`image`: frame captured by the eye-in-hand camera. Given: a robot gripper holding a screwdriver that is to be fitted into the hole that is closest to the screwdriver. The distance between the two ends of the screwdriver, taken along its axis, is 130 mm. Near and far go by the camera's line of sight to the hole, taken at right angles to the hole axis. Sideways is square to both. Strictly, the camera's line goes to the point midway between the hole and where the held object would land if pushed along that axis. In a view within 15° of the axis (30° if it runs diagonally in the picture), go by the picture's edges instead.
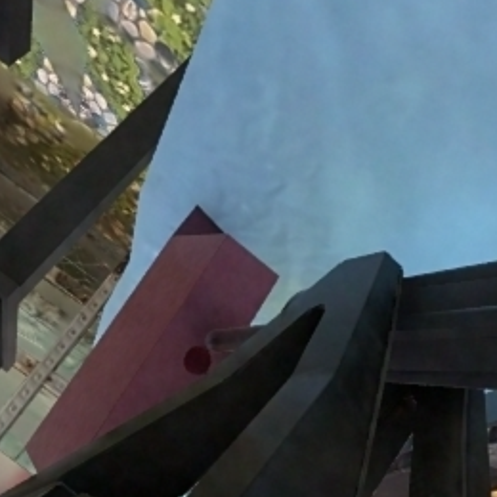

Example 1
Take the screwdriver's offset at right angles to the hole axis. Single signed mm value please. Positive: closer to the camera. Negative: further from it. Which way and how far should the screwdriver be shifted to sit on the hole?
1.8

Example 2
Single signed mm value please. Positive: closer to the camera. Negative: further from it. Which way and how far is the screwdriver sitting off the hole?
-1.8

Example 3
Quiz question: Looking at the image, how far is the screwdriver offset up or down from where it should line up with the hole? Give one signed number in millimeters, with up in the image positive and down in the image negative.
+6.7 mm

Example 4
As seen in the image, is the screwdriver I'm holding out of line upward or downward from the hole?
upward

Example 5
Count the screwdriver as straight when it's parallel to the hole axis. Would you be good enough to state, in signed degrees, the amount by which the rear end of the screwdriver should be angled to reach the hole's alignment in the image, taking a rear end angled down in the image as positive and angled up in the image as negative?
+8°

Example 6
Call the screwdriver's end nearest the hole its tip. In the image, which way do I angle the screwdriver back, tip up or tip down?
Tip up
